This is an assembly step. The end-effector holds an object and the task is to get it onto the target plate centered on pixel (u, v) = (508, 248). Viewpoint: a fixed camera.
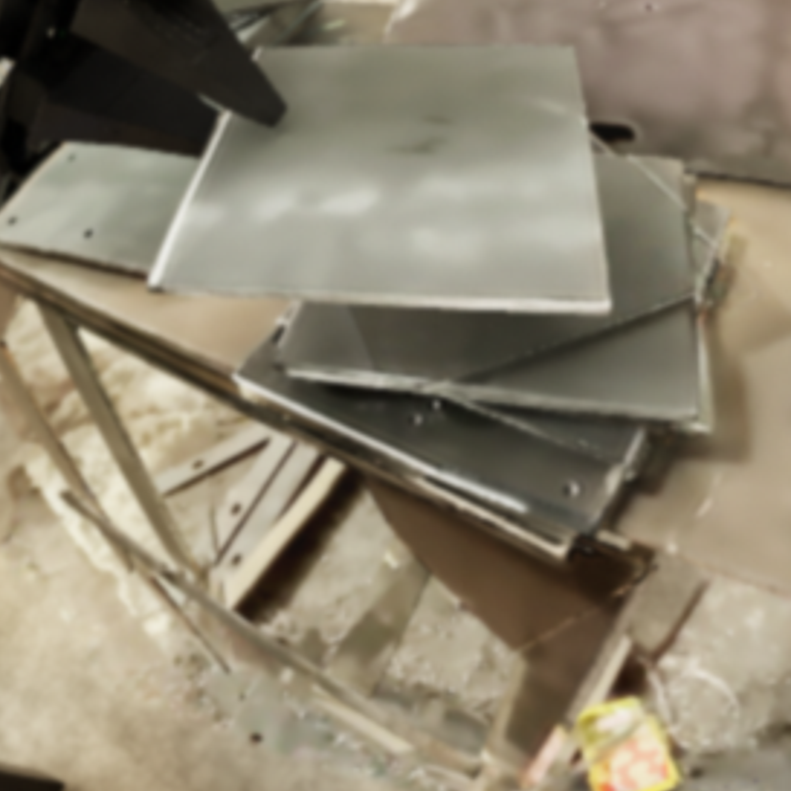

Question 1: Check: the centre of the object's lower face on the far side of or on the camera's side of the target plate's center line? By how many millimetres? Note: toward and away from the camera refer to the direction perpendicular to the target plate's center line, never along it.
far side, 7.2 mm

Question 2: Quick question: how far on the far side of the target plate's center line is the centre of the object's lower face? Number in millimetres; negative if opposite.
7.2

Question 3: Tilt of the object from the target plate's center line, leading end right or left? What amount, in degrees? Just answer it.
left, 3.3°

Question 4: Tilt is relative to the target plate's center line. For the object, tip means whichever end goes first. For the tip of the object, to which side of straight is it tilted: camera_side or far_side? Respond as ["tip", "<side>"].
["tip", "far_side"]

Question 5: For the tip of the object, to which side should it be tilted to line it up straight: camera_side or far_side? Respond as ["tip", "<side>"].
["tip", "camera_side"]

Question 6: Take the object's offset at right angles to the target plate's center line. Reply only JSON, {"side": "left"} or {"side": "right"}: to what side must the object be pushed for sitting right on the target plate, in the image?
{"side": "right"}

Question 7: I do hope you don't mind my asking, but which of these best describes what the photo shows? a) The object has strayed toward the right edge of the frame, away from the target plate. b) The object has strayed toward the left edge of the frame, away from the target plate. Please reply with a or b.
b

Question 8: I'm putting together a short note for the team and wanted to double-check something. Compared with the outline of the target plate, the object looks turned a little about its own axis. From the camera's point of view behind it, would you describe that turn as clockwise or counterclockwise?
Counterclockwise

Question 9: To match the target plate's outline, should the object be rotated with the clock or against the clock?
with

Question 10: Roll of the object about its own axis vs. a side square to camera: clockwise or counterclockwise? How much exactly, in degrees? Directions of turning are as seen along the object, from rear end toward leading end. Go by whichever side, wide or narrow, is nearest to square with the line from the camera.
clockwise, 8.9°
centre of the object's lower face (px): (393, 153)
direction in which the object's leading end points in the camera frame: [0.16, 0.67, 0.73]
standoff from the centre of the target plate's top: 36.5 mm
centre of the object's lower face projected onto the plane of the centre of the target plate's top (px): (406, 243)
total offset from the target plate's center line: 35.4 mm
